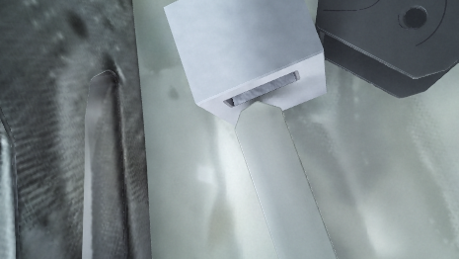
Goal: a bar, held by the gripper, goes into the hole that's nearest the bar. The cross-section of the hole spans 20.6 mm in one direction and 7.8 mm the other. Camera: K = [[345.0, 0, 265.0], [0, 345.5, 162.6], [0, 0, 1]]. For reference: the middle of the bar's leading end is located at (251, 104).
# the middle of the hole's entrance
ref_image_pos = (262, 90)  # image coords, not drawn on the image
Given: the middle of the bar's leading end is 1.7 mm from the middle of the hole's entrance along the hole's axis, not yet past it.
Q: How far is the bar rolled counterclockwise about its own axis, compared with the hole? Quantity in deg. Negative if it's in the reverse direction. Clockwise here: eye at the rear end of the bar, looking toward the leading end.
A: -1

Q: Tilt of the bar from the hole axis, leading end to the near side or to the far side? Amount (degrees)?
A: Far side, 2°

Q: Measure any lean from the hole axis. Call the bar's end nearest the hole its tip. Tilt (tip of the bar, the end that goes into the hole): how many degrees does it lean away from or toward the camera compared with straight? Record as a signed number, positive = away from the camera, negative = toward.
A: 2°

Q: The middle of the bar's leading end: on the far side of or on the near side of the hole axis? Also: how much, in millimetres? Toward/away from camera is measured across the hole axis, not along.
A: Far side, 4 mm

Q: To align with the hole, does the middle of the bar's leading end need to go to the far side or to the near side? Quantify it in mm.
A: Near side, 4 mm
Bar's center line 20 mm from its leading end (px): (274, 168)
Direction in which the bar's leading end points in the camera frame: [-0.32, -0.93, 0.15]
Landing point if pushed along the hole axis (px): (249, 98)
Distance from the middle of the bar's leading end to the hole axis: 6 mm
